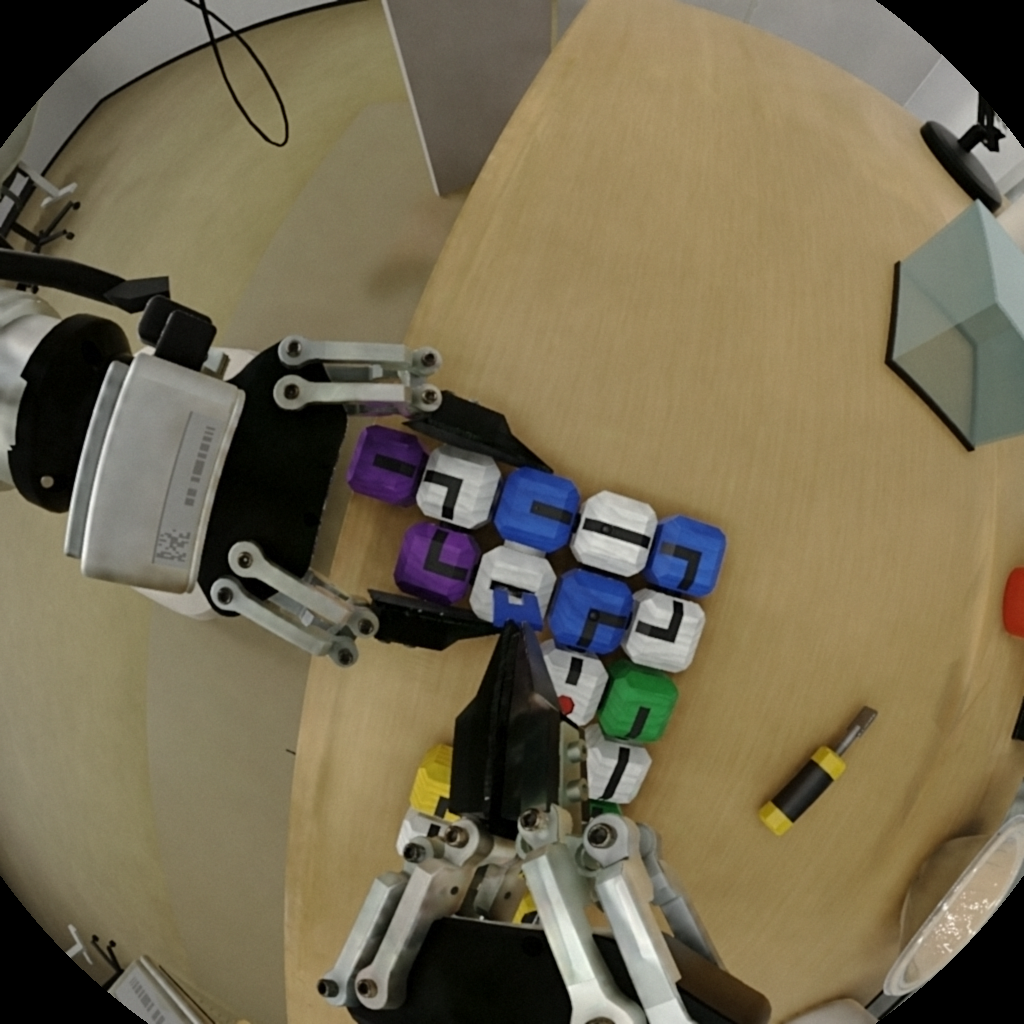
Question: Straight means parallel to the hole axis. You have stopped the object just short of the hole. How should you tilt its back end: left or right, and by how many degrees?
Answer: Left, 5°
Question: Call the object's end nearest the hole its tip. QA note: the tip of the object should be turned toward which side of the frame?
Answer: Right
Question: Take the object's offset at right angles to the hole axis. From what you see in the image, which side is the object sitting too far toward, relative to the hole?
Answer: The right
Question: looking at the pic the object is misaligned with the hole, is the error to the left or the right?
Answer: to the right
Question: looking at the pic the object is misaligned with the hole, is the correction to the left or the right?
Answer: to the left
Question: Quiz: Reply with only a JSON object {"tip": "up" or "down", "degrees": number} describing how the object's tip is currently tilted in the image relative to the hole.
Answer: {"tip": "up", "degrees": 22}
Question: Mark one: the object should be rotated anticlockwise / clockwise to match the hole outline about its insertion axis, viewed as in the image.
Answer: clockwise
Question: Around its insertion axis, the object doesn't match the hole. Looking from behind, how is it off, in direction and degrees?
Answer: Counter-clockwise by 6°
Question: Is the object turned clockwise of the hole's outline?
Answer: No.
